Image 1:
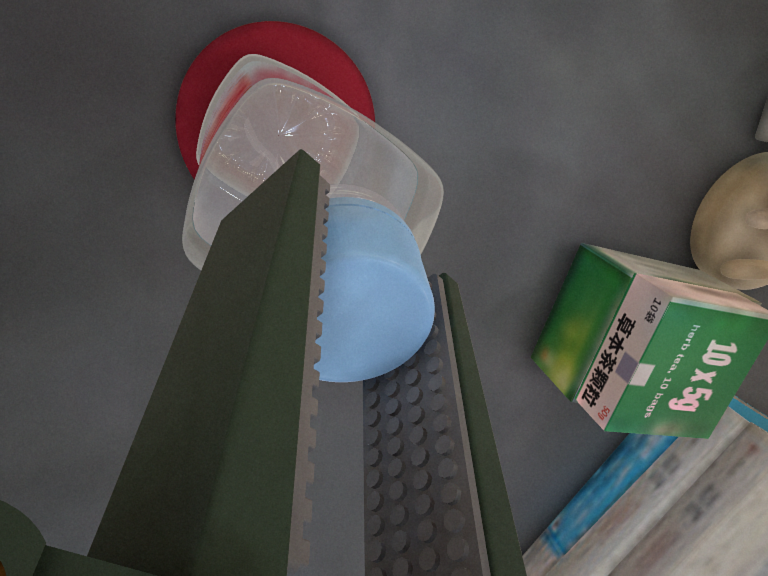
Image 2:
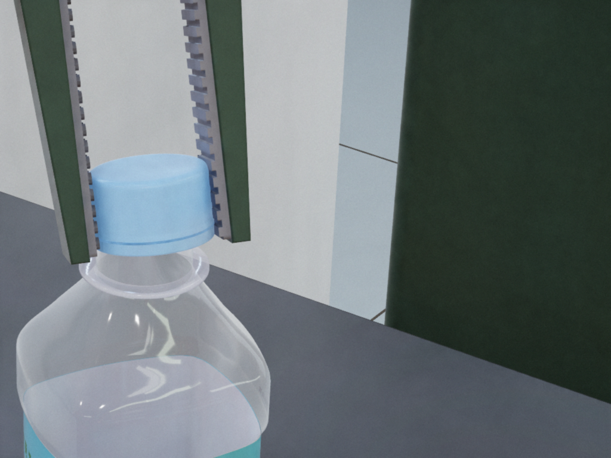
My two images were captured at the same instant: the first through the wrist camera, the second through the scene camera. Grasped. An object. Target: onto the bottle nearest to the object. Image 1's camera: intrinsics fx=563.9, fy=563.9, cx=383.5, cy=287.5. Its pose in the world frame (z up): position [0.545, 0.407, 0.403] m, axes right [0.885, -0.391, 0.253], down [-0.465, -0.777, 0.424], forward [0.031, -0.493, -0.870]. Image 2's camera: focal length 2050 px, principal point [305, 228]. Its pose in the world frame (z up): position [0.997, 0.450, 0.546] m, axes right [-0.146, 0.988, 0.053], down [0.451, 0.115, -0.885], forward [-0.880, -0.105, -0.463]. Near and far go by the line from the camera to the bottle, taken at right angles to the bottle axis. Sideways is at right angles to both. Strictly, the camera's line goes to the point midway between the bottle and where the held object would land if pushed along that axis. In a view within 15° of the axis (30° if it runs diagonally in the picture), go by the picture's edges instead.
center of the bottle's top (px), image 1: [338, 261]
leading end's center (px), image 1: [341, 264]
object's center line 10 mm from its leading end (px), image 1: [346, 295]
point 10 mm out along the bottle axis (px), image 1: [348, 280]
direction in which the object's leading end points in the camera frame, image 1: [-0.15, -0.61, 0.78]
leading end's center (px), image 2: [153, 238]
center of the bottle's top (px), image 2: [144, 262]
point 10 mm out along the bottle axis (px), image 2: [144, 227]
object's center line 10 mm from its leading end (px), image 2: [150, 201]
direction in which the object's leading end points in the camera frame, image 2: [0.07, 0.96, 0.28]
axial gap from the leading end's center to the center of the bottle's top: 7.3 mm
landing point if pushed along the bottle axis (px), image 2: [153, 263]
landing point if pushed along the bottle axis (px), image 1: [335, 251]
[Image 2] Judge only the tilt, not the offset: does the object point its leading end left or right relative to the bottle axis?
right
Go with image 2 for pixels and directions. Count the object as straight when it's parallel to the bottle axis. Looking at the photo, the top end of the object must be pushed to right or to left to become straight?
right
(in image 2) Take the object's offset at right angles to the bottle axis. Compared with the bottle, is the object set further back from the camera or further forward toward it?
Further forward
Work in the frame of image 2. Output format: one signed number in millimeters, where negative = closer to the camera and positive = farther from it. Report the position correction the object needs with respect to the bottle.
0.8
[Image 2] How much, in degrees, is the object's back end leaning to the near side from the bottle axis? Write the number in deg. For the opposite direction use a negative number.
-12
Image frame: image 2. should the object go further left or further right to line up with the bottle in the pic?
further left
